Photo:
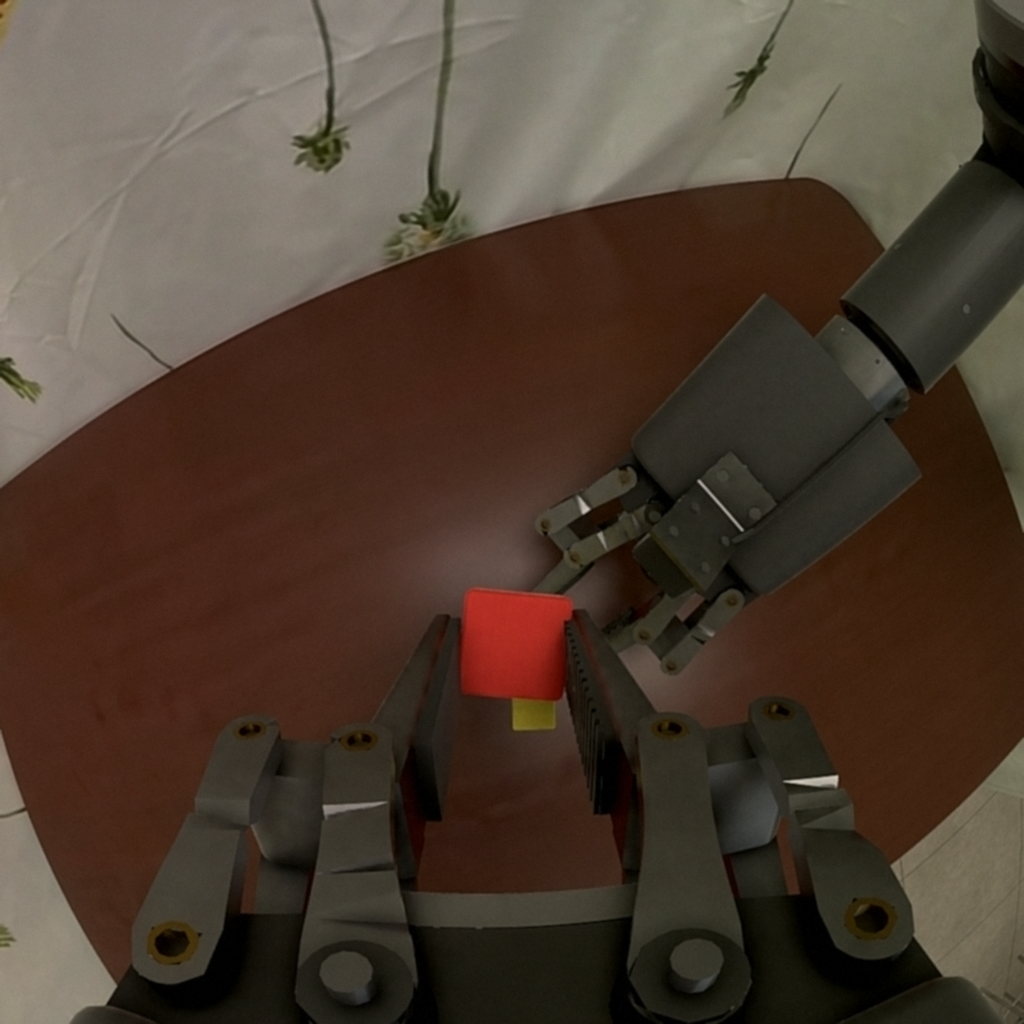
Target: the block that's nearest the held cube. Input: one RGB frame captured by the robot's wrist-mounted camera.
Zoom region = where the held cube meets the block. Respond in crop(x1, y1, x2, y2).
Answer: crop(390, 490, 660, 760)
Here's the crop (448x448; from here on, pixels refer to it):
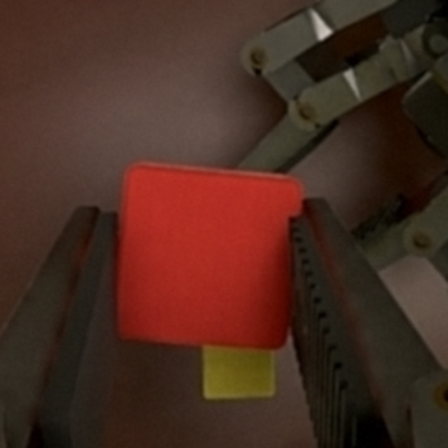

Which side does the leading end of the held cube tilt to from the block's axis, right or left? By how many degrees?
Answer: 1° left

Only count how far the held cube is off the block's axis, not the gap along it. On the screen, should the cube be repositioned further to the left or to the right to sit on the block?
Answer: It should be repositioned further to the right.

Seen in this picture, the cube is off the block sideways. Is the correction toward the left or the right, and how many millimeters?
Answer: Toward the right, 6 mm

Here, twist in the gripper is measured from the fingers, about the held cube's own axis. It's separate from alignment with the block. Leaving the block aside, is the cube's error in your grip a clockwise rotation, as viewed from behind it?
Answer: Yes

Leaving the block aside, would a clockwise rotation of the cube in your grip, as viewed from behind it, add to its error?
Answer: Yes

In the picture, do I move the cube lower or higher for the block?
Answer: Move it lower in the picture.

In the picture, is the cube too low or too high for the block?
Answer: It's too high in the picture.

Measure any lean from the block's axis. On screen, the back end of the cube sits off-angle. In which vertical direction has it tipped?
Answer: Down

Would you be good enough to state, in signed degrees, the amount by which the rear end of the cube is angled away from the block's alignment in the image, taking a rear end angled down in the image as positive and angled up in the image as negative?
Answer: +3°

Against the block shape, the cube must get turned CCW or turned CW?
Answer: CCW

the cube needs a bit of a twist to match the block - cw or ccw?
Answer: ccw
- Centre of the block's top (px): [237, 326]
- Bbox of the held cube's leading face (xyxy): [118, 161, 294, 333]
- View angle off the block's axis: 9°
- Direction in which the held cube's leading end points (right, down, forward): [0.00, 0.13, 0.99]

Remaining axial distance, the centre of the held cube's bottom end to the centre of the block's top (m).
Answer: Can't tell exactly from nearly end-on: about 0.000 to 0.016 m. A look from the side would help.
